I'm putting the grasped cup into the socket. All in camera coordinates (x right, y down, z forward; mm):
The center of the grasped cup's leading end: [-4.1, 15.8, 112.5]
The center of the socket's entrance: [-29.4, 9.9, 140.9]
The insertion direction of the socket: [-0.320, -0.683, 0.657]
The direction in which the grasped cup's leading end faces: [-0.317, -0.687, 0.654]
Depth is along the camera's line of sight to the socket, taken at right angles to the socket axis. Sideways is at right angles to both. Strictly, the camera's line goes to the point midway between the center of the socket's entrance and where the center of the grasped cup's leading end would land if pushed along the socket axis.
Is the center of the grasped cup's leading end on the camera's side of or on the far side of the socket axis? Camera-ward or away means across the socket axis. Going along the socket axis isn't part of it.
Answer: Camera's side

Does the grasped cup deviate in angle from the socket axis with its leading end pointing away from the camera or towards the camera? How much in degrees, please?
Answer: Towards, 0.2 degrees

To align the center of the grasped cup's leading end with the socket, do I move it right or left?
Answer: Left
